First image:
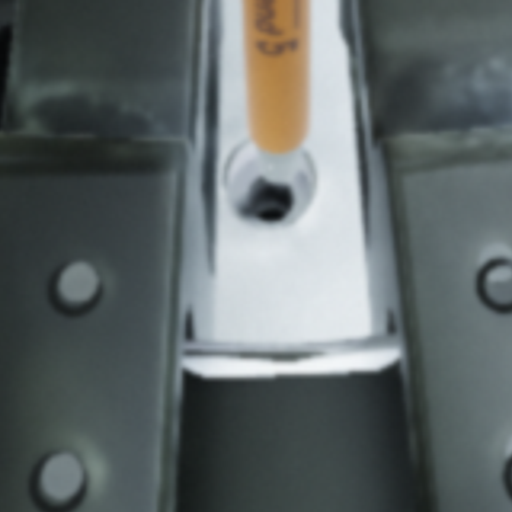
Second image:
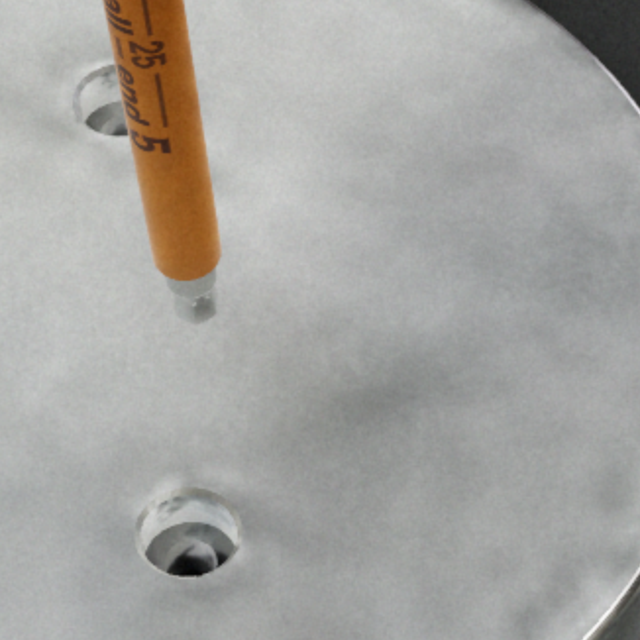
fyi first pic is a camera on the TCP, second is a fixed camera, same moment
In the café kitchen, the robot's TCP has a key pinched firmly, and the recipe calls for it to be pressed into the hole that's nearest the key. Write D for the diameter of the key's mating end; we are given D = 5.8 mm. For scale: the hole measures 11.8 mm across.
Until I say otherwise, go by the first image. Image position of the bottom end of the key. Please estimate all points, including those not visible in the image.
[279, 168]

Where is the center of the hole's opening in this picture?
[269, 180]

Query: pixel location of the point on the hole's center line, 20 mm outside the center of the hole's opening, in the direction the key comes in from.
[266, 123]

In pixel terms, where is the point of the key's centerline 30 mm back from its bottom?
[276, 43]

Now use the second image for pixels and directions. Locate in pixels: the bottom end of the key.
[196, 310]

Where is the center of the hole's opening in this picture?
[188, 532]

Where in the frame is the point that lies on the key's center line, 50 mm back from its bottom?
[148, 25]

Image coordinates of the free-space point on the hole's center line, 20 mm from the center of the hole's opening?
[179, 436]

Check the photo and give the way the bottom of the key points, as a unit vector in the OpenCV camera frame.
[0.08, 0.46, 0.89]

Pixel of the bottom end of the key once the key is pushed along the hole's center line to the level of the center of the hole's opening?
[208, 466]

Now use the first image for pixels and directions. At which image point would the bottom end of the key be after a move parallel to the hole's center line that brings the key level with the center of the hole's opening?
[283, 255]

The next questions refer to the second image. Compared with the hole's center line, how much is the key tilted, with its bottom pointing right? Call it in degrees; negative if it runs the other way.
3

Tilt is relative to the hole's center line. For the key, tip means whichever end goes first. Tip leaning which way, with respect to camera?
Away from the camera.

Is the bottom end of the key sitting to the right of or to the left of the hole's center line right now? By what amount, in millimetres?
right, 3 mm

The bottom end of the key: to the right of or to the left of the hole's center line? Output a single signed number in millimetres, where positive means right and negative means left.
3

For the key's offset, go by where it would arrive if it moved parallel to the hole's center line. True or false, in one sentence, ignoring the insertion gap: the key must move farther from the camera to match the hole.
False, it must not move farther from the camera.

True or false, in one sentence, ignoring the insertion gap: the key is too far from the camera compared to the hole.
True, it is too far from the camera.

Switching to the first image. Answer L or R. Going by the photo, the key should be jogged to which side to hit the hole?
L
